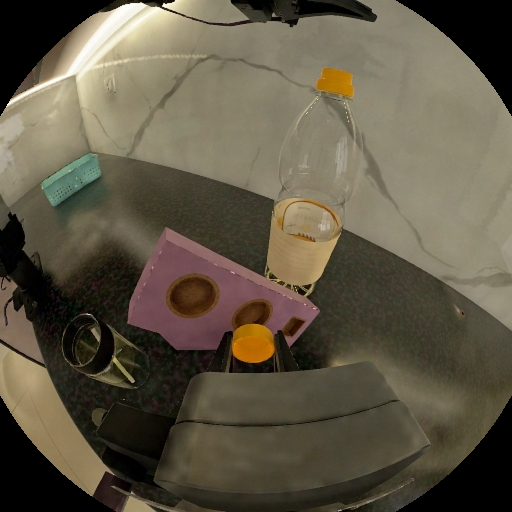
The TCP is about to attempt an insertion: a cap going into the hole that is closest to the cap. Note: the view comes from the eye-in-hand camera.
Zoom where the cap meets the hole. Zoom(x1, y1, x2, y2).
zoom(160, 280, 280, 400)
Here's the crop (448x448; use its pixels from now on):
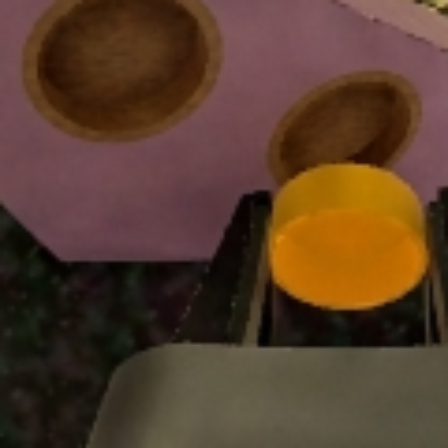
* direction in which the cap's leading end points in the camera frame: [0.00, -0.39, 0.92]
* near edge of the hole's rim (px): (322, 94)
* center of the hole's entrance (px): (347, 138)
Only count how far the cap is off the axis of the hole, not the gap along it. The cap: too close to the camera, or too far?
Too close
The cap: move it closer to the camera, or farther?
Farther
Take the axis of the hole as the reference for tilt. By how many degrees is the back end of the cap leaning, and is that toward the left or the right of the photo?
22°, toward the left.
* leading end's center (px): (347, 213)
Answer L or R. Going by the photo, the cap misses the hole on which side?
L
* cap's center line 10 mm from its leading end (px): (346, 252)
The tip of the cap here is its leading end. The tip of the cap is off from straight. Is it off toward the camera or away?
away
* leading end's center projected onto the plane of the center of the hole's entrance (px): (308, 147)
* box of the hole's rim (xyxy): [279, 81, 410, 189]
